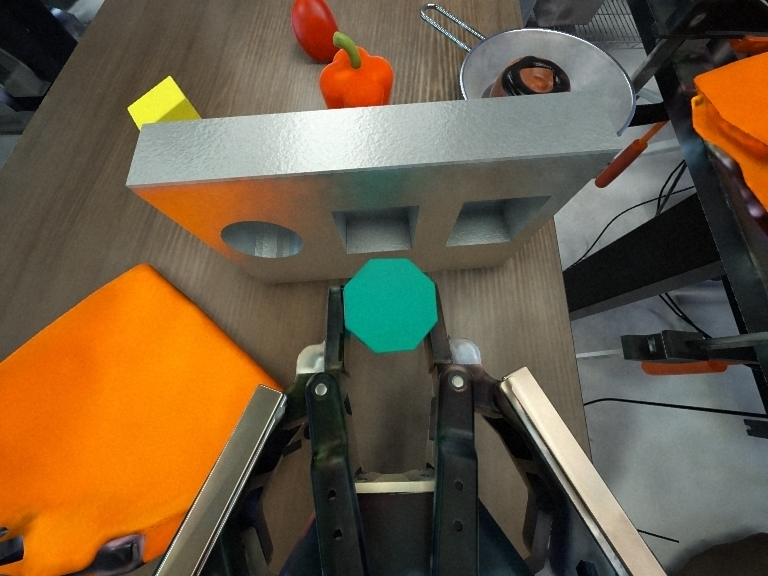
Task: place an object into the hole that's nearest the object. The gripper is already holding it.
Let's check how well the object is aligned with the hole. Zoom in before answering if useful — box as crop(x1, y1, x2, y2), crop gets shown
crop(280, 140, 530, 390)
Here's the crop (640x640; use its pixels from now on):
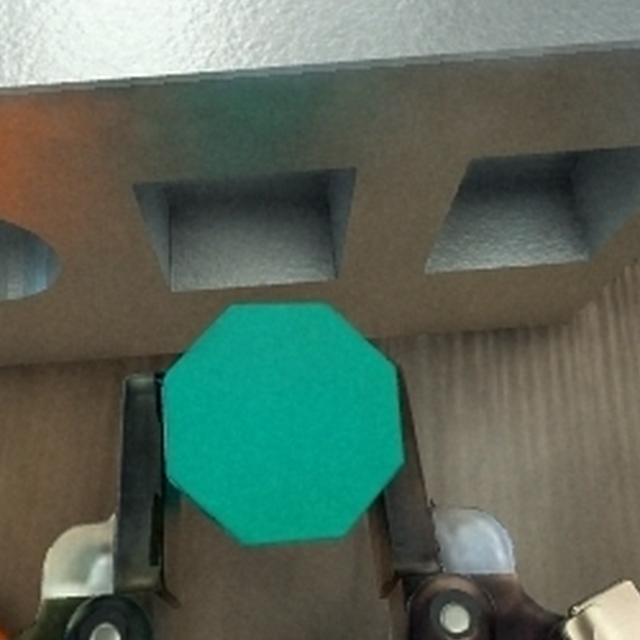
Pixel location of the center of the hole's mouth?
(250, 238)
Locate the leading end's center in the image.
(258, 329)
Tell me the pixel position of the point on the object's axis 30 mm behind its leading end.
(268, 493)
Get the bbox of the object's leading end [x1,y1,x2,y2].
[200, 301, 336, 349]
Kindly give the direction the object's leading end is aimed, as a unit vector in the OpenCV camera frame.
[-0.06, -0.99, 0.12]
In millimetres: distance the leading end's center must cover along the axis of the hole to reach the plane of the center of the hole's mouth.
18.7 mm
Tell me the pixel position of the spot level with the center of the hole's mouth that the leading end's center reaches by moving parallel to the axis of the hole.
(252, 239)
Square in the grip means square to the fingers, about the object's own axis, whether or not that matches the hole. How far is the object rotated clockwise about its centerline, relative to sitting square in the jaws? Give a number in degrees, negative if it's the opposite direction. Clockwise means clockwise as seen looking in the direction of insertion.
11
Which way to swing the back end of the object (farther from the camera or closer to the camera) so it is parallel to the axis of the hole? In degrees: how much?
closer, 11°
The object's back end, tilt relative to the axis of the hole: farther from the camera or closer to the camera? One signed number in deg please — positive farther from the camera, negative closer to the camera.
11
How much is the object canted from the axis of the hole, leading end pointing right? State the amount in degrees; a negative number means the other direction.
1
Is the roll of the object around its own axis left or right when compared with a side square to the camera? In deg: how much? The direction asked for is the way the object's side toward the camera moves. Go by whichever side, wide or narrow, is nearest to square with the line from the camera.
right, 10°
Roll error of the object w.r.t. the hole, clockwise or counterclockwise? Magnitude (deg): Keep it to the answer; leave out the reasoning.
clockwise, 11°
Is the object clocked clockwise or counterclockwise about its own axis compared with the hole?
clockwise
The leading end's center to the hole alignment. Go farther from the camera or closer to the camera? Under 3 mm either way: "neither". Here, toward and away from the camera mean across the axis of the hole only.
neither
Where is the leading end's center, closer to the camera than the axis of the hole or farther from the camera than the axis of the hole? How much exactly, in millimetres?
farther, 0.3 mm
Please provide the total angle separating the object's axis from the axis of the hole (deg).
11°
